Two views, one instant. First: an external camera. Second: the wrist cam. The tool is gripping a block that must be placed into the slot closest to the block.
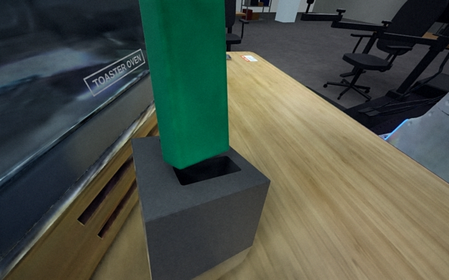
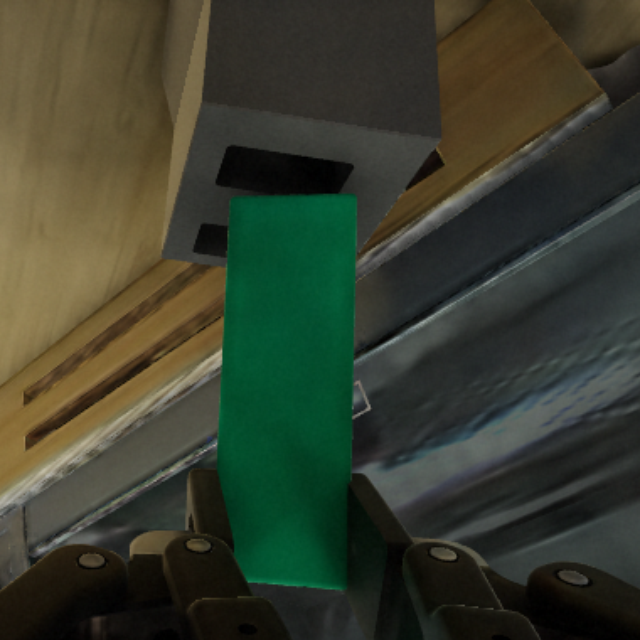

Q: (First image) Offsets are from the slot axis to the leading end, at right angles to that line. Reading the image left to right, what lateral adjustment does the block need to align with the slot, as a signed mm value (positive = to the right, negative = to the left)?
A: +4.8 mm
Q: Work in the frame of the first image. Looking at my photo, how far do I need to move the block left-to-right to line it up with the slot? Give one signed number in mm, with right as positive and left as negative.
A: +4.8 mm
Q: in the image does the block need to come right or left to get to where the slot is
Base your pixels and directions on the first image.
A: right
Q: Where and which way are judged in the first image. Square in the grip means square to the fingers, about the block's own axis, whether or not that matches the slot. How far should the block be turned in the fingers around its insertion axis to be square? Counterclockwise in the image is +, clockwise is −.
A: -10.5°
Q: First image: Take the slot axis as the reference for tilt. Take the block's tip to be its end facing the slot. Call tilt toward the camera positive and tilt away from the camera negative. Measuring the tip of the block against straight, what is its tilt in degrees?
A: +9.0°
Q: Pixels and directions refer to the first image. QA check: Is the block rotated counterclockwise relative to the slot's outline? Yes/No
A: Yes
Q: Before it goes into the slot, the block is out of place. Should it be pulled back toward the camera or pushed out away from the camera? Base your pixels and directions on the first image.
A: Pulled back
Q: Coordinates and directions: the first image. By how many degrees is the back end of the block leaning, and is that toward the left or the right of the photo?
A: 8.0°, toward the left.
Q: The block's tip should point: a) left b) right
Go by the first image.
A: a
